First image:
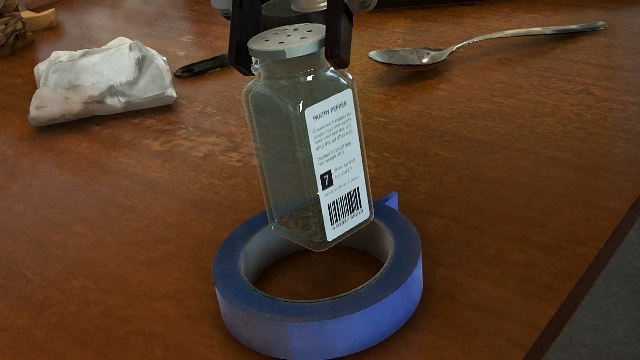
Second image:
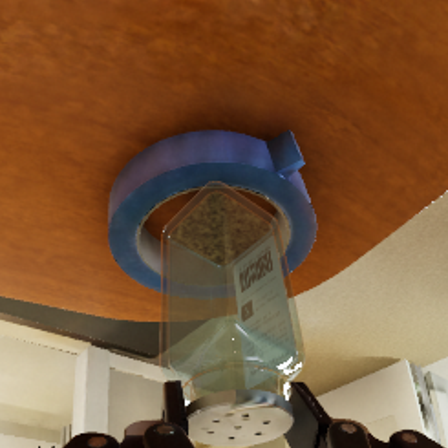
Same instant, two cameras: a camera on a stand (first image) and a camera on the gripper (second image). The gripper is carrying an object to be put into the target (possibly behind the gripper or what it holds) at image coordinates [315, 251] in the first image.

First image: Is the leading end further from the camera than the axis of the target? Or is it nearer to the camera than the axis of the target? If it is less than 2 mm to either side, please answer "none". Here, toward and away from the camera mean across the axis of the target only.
Further

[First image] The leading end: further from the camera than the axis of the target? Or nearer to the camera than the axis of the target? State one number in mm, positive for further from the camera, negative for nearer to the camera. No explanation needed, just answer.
16.5

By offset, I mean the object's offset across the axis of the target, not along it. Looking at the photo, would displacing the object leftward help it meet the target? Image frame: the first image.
Yes

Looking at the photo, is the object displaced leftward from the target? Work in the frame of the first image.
No

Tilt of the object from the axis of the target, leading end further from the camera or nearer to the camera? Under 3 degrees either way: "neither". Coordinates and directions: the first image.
Nearer

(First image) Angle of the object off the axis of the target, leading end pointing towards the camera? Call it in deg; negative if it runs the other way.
5

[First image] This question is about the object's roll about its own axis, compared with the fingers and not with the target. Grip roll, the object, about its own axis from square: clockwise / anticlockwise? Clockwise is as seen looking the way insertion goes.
Clockwise

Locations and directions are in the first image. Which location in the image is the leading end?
(322, 225)

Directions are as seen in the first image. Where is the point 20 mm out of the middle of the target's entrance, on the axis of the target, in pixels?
(309, 219)

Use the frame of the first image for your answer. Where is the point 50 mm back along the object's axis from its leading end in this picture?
(307, 140)

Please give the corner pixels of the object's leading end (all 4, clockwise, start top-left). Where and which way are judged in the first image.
(268, 231), (325, 199), (377, 219), (319, 255)

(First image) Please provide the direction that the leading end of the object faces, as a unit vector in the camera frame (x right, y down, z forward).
[0.16, 0.88, 0.44]

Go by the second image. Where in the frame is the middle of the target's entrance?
(214, 242)

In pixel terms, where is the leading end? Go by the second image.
(219, 223)

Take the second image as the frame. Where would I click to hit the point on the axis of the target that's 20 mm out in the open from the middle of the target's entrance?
(217, 272)

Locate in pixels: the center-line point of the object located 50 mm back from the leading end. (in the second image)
(227, 303)

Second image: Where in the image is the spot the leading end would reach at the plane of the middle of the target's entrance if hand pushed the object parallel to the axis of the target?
(218, 218)

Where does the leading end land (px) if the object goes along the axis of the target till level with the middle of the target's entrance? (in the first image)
(323, 231)

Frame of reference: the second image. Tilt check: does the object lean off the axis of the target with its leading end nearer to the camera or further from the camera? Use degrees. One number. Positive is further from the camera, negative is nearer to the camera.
5

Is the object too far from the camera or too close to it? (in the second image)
Too close to the camera, by 17.2 mm.

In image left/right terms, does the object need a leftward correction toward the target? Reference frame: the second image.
Yes
